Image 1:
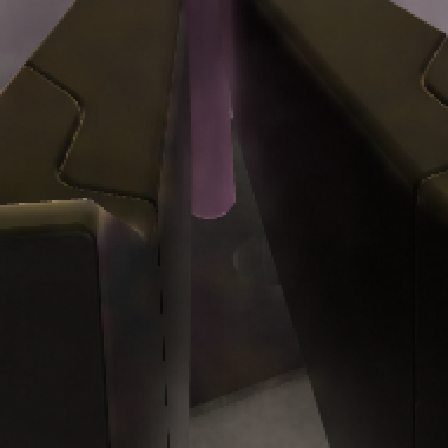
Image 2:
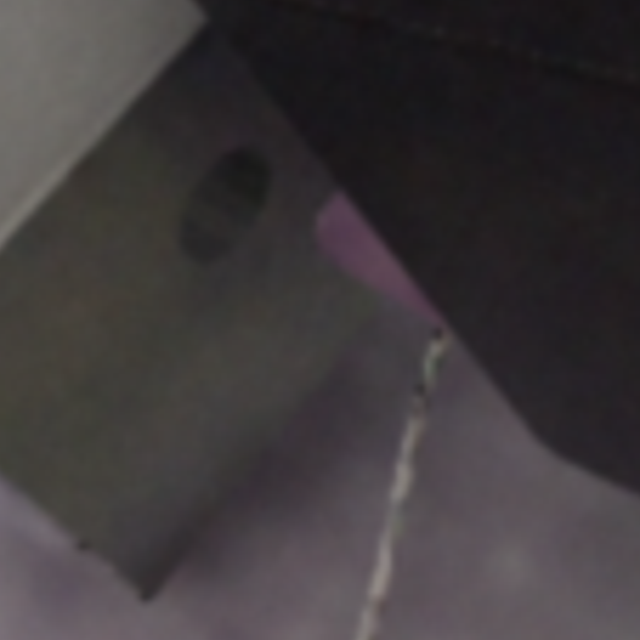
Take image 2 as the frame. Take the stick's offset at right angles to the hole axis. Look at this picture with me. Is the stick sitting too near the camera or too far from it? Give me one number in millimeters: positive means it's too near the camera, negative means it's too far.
-6 mm
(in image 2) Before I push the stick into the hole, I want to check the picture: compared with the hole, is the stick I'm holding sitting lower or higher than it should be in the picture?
higher
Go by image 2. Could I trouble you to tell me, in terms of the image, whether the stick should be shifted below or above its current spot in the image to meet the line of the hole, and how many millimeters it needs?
Below, 3 mm
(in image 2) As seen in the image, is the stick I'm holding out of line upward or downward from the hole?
upward
